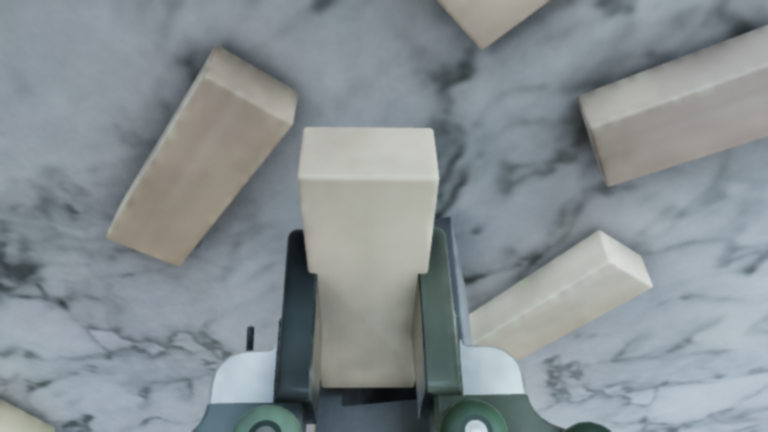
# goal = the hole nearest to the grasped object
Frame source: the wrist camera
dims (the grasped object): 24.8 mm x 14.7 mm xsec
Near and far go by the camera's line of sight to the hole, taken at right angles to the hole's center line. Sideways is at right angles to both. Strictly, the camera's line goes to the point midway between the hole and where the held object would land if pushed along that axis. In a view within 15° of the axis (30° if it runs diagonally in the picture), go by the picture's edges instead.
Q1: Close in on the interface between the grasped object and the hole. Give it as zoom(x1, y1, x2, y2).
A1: zoom(120, 50, 490, 420)
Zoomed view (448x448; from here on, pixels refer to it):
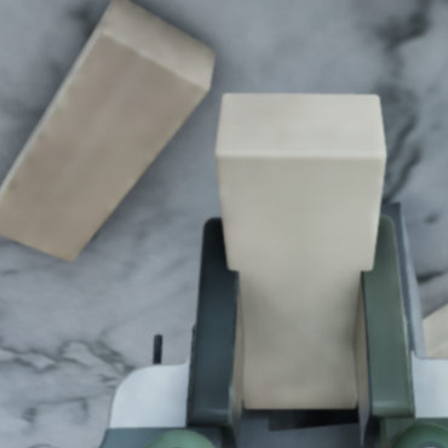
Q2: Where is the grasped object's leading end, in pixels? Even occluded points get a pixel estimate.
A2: (300, 380)
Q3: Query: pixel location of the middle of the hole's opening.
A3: (322, 394)
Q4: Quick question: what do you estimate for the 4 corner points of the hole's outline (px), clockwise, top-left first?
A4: (271, 370), (375, 358), (379, 420), (267, 431)
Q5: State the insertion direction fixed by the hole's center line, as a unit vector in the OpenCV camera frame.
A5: [0.22, 0.66, 0.71]
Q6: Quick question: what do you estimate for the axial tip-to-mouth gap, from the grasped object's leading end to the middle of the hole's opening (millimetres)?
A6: 7 mm
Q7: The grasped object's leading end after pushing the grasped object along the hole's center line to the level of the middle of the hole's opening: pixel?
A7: (307, 394)
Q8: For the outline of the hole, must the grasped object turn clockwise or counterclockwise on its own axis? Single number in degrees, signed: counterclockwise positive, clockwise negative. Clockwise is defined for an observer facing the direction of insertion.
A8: -1.1
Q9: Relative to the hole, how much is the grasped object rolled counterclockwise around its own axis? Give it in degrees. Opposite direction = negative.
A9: 1.1
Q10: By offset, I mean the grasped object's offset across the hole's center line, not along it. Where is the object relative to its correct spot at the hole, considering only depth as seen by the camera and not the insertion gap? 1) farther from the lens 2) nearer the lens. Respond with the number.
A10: 1
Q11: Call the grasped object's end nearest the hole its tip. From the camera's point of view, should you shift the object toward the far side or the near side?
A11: The near side
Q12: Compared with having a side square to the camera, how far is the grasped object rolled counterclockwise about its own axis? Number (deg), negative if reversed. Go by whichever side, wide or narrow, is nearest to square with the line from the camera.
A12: -0.1
